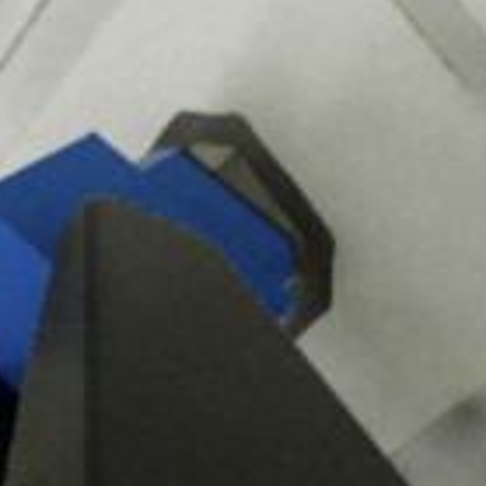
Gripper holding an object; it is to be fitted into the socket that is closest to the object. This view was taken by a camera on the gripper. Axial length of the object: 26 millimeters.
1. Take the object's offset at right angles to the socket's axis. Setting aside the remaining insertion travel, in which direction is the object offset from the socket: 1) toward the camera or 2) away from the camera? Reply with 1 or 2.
1
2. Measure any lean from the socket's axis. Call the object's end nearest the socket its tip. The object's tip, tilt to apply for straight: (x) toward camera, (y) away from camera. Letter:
x
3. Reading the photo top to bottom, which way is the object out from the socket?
Toward the top
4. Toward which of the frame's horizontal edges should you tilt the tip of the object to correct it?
Toward the bottom edge
